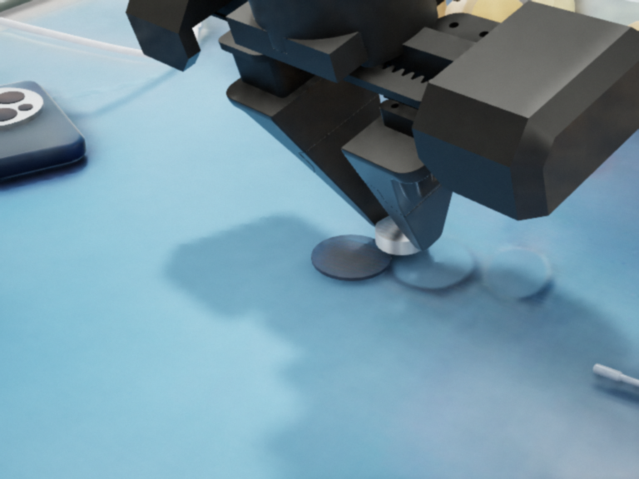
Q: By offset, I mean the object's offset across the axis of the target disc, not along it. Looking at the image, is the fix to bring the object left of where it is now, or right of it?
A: The fix is to bring it left.

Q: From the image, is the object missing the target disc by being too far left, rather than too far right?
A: No

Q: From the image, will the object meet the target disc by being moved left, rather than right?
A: Yes

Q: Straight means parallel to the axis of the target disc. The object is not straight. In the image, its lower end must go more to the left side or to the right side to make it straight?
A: left

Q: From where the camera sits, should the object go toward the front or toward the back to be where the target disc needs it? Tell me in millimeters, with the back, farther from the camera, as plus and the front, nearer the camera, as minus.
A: -7.9 mm

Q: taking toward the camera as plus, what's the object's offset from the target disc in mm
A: -7.9 mm
